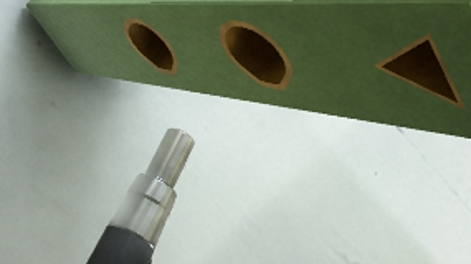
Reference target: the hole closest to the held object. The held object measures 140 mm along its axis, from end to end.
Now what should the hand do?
Swing the held object's rear end 14 degrees left, pivoting on its leading end. Shift the held object 2.1 mm closer to the camera. Then guide it straight in.
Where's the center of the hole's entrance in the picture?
(255, 55)
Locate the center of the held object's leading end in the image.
(181, 135)
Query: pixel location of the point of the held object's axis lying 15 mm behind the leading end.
(147, 203)
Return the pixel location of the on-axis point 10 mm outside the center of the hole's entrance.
(227, 88)
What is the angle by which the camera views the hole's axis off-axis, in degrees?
61
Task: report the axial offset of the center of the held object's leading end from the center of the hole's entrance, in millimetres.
23.5
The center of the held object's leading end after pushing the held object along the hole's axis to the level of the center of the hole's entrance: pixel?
(250, 57)
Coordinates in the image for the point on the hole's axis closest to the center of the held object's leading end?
(185, 134)
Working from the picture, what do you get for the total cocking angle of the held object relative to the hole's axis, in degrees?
14
